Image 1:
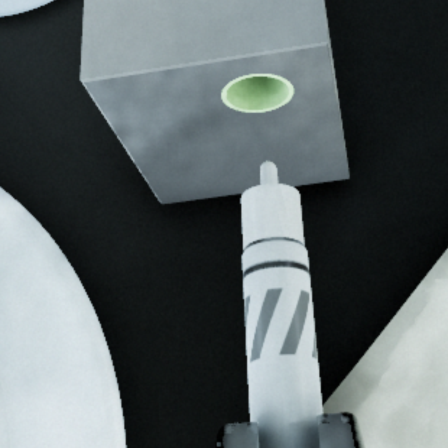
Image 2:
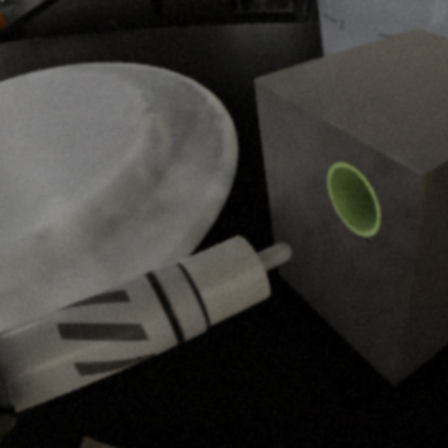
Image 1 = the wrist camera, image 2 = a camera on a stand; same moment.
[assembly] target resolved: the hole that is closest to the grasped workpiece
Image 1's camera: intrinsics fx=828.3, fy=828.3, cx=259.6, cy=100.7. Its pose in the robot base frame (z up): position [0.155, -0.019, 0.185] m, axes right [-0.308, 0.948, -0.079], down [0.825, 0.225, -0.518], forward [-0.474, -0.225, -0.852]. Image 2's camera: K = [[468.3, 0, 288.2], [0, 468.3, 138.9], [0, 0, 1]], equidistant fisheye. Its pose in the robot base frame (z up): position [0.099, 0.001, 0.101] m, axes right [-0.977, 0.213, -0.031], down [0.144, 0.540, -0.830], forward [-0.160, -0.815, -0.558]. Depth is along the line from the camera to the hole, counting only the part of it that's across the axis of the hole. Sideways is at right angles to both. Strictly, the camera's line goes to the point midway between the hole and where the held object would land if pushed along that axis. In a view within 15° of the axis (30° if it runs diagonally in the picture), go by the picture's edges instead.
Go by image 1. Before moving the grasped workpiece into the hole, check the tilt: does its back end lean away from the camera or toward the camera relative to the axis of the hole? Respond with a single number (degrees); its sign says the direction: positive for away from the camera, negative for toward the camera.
-1

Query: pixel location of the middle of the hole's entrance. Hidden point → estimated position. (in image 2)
(352, 200)

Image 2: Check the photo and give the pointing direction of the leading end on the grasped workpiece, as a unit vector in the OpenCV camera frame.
[0.83, -0.32, 0.45]

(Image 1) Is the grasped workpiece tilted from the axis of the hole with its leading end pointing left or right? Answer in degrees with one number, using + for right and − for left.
1

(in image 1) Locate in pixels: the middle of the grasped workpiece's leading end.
(268, 162)

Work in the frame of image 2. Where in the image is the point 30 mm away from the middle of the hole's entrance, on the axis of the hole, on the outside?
(198, 277)

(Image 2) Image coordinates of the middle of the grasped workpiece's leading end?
(290, 248)

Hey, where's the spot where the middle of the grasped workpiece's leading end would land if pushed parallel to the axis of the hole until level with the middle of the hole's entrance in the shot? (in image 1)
(262, 100)

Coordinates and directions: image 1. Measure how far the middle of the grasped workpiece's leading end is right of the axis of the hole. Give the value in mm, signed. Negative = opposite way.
0.9

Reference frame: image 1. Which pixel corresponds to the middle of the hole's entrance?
(257, 93)

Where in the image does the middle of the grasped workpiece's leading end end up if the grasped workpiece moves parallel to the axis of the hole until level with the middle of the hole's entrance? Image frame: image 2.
(354, 214)

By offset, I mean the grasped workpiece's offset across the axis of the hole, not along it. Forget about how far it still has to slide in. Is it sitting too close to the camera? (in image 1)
No

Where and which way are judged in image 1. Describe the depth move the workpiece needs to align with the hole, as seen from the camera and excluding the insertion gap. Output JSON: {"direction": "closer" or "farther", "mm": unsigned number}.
{"direction": "closer", "mm": 2.8}

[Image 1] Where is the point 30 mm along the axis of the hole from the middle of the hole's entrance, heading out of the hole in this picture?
(269, 235)

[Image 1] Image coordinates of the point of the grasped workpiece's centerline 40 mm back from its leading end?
(283, 375)
